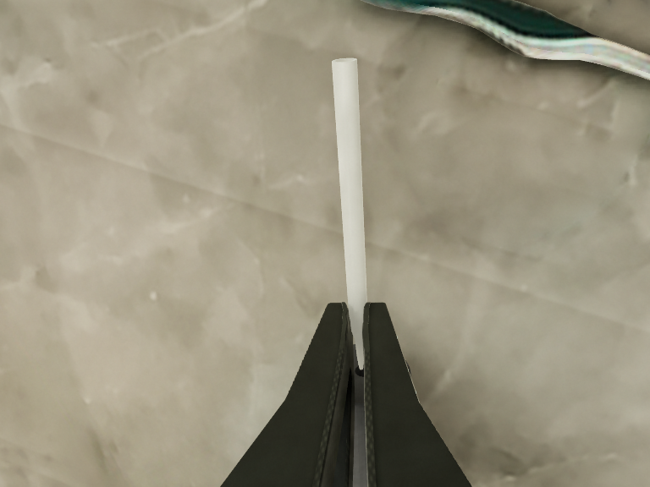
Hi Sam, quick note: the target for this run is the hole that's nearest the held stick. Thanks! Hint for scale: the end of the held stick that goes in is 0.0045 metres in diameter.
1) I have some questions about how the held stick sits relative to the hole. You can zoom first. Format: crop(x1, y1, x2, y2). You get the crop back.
crop(280, 270, 480, 470)
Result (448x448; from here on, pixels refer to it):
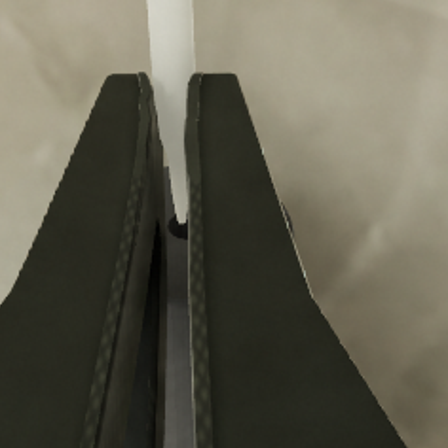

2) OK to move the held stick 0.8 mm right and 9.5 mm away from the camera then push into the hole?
Not yet. Tilt the held stick's tail end 7° away from the camera, pivoting on its leading end. Then make that move, and guide it straight in.
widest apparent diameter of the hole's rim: 41 px
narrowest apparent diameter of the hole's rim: 27 px
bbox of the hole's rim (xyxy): [167, 212, 208, 239]
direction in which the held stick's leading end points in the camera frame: [0.08, 0.87, 0.50]
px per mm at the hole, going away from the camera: 5.0
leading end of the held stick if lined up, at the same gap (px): [186, 173]
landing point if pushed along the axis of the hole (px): [183, 276]
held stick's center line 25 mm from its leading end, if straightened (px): [175, 36]
